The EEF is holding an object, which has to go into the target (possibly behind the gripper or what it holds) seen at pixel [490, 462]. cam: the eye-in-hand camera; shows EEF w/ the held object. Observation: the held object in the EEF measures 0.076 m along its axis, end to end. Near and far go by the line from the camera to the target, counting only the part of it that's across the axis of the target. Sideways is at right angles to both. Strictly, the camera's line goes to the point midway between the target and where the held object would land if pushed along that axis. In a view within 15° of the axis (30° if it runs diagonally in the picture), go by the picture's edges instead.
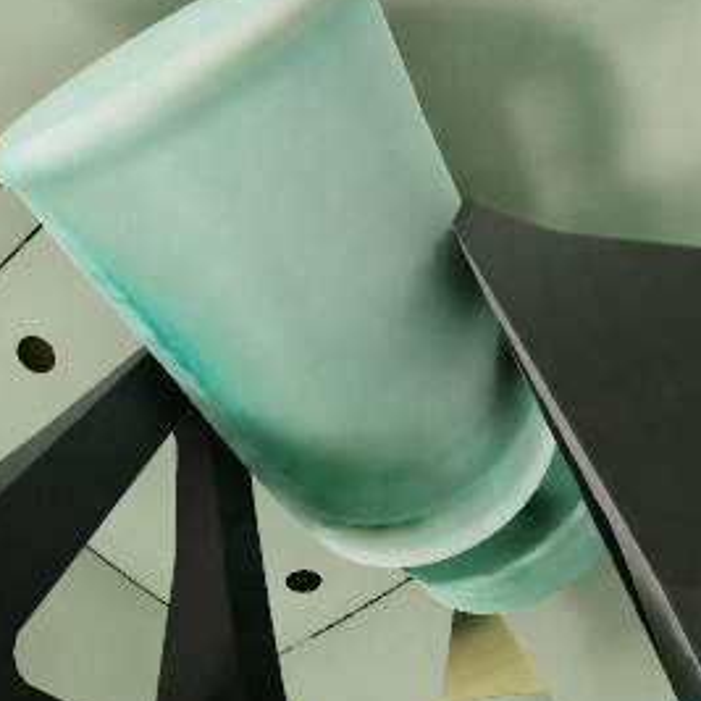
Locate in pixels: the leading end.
(421, 444)
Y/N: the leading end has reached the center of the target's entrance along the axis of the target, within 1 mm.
no
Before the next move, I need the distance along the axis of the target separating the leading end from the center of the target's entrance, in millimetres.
15.5 mm
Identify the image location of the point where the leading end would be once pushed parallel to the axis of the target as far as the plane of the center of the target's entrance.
(472, 491)
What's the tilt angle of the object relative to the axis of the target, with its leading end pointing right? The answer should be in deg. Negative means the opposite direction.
-9
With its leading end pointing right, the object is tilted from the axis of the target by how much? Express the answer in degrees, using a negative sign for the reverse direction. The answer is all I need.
-9
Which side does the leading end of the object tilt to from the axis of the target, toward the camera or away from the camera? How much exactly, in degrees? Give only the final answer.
away, 14°
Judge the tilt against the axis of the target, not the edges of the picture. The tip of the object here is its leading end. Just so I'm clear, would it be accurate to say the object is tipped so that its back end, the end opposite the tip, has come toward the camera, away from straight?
Yes
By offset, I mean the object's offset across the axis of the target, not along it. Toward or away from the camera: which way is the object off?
Toward the camera
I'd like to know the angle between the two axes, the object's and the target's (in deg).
16°
